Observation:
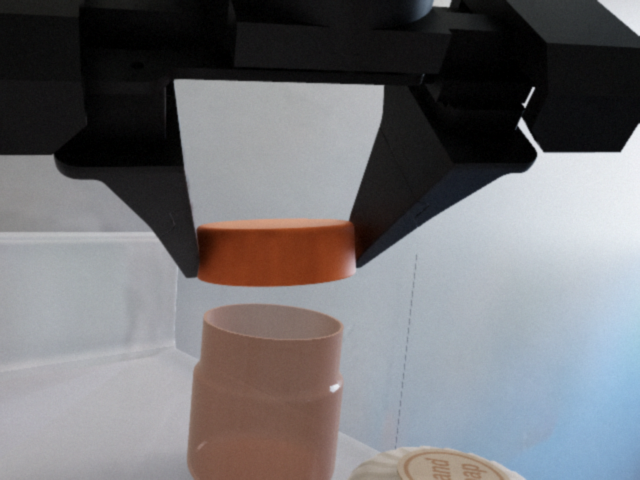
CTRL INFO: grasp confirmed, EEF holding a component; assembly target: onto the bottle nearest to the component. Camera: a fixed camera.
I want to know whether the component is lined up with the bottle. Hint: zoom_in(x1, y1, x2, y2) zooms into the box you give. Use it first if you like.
zoom_in(160, 170, 400, 410)
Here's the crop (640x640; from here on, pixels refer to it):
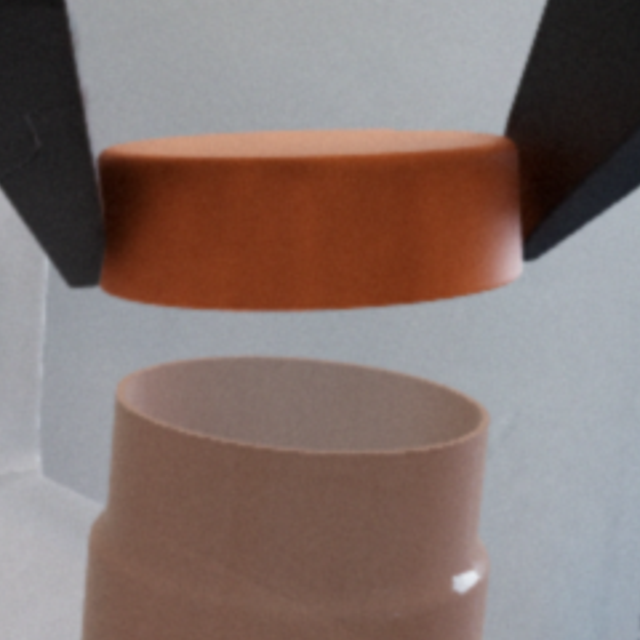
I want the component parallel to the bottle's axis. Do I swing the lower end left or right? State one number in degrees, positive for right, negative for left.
-6.7
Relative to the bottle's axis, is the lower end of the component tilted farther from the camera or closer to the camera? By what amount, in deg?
Closer, 1.4°
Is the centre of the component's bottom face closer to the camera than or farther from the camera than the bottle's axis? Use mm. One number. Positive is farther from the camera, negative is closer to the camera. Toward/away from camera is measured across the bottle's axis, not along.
7.3
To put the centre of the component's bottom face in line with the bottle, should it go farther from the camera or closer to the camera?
Closer
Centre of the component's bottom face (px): (312, 276)
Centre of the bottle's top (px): (304, 399)
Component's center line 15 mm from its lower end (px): (309, 164)
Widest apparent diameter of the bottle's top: 373 px
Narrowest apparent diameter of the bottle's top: 93 px
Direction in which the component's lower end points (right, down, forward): [0.02, 1.00, 0.09]
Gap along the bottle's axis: 15.1 mm
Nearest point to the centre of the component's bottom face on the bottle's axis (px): (314, 286)
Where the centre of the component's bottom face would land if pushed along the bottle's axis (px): (302, 385)
